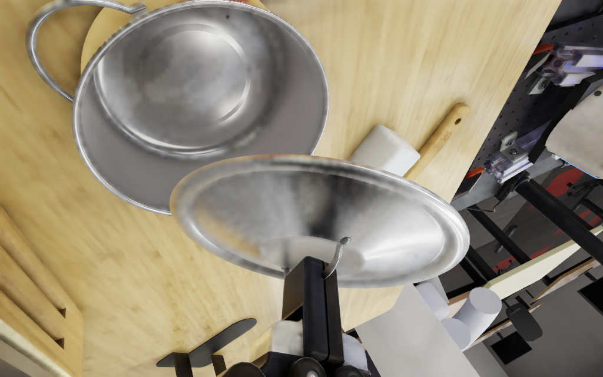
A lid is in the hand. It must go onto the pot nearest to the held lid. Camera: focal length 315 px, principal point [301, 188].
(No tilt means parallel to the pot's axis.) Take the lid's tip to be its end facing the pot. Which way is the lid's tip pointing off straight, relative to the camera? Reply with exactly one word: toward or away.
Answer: toward
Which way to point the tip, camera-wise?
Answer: Away from the camera.
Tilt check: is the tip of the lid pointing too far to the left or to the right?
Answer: right
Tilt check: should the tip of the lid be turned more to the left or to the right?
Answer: left
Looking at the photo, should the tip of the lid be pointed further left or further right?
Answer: It should be pointed further left.
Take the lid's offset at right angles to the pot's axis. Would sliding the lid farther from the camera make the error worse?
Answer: Yes
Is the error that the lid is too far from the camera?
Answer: Yes
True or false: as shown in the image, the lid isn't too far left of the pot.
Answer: True
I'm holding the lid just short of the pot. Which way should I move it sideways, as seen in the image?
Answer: Left.
